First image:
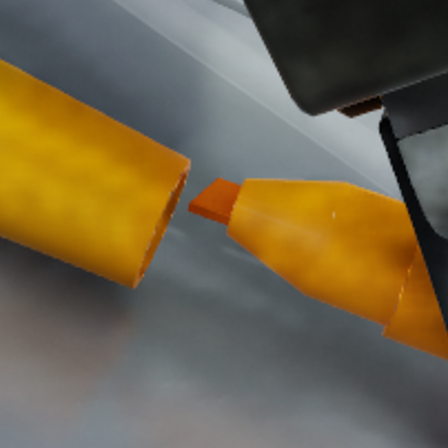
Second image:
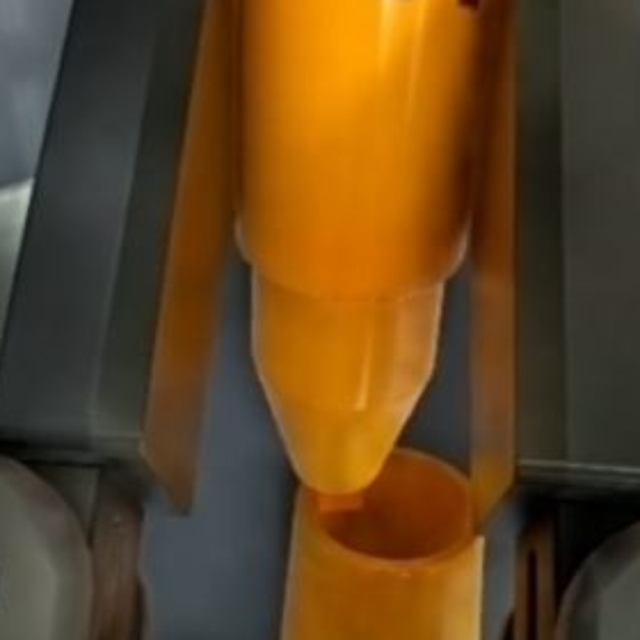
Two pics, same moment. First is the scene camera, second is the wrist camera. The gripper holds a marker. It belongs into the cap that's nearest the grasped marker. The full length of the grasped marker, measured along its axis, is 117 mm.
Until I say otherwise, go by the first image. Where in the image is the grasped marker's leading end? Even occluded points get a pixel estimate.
(193, 195)
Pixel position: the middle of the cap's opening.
(162, 225)
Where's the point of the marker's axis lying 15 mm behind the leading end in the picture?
(315, 239)
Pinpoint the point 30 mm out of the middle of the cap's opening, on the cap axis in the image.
(401, 335)
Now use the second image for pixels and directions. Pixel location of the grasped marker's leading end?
(338, 509)
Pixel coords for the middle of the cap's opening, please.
(390, 502)
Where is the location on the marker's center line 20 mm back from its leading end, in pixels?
(352, 304)
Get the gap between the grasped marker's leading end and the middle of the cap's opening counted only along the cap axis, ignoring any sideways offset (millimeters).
1.6
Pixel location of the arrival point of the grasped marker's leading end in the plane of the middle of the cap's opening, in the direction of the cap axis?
(337, 525)
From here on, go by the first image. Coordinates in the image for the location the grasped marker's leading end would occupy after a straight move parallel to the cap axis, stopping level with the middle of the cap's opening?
(180, 189)
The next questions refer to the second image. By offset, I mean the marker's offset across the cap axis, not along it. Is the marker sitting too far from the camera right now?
No
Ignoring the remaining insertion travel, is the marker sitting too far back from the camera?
No.
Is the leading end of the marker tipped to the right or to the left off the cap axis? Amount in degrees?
0.3 degrees left
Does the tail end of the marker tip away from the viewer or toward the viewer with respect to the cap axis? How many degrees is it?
5.2 degrees toward
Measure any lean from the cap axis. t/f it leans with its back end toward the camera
true
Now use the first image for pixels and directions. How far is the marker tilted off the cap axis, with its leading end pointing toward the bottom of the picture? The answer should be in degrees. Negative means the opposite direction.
4.8
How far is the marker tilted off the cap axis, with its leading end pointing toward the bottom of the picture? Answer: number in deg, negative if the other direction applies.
4.8
